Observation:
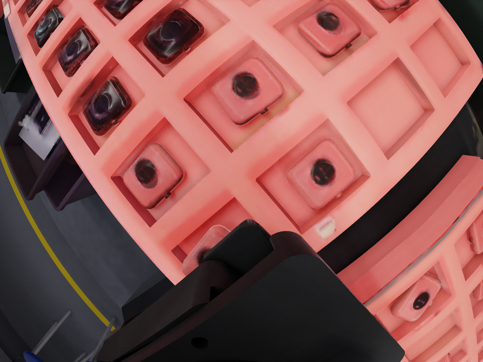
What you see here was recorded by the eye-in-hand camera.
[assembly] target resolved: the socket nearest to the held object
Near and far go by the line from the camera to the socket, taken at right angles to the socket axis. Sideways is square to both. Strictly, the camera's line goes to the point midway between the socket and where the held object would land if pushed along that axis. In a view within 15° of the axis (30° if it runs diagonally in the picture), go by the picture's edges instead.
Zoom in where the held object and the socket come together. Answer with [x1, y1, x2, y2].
[140, 170, 330, 360]
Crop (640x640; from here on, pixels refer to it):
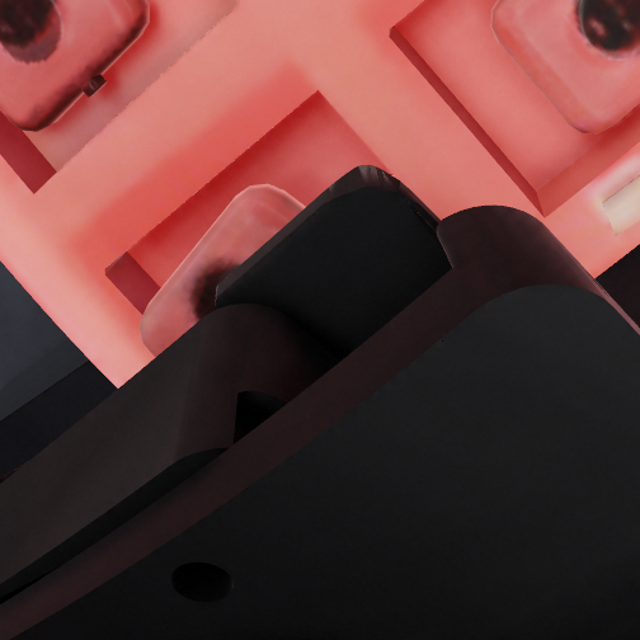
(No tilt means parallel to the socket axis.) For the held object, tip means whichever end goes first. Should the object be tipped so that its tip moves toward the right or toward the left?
Its tip should move toward the right.
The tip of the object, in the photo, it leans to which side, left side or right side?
left
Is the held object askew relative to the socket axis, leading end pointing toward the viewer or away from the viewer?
away
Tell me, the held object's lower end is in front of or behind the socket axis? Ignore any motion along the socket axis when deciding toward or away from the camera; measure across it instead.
behind
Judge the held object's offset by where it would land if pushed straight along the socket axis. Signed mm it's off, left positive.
1.4 mm
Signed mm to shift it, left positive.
-1.4 mm
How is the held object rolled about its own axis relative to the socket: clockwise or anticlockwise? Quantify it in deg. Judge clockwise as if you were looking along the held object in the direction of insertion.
anticlockwise, 10 deg
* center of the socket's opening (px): (282, 274)
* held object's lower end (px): (264, 302)
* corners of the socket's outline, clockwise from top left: (100, 270), (317, 88), (478, 269), (253, 426)
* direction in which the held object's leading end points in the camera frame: [-0.01, -0.07, 1.00]
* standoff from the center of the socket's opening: 8.7 mm
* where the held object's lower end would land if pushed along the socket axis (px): (271, 283)
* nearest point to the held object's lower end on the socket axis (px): (275, 293)
